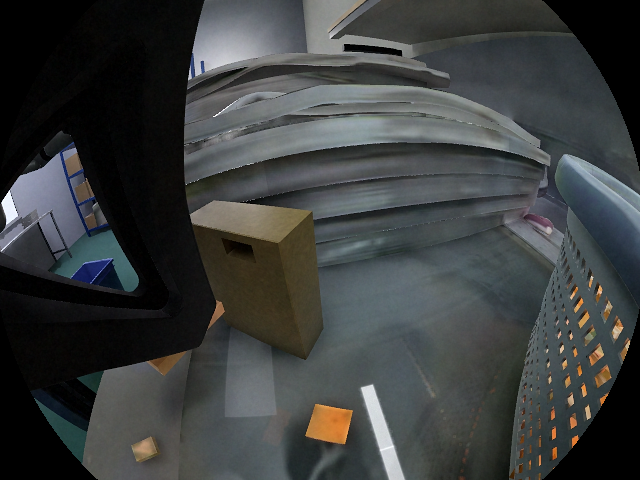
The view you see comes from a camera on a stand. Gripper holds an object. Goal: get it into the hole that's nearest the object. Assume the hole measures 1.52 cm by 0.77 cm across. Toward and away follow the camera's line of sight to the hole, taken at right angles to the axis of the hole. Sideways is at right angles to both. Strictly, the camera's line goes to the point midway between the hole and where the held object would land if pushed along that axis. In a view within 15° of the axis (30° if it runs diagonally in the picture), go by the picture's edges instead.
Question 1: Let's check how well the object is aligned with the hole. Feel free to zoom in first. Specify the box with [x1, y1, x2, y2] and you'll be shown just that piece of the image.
[80, 200, 310, 430]
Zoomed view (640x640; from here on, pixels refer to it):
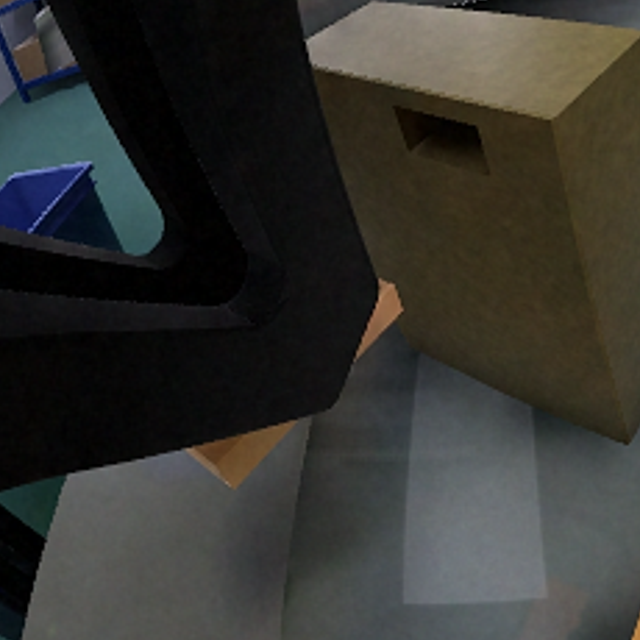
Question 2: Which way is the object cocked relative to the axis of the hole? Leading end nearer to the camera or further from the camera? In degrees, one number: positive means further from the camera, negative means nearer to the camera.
11
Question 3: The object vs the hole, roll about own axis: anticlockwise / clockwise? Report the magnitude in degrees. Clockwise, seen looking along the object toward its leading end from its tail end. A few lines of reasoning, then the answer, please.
Across its leading end, its midline runs from [358, 271] to [366, 297]
Matched to the hole, that would run from [358, 271] to [367, 297]
So it's rolled about 0°
Answer: 0°
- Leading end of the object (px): [362, 284]
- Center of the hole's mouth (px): [440, 140]
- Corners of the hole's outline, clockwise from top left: [393, 105], [477, 126], [491, 177], [408, 152]
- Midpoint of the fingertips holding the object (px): [308, 326]
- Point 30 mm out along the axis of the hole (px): [268, 293]
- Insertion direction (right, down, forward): [0.41, -0.51, 0.76]
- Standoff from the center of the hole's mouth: 20.3 mm
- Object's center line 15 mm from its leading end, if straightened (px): [275, 373]
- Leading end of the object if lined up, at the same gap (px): [329, 237]
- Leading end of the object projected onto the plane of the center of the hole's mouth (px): [465, 183]
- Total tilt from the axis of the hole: 11°
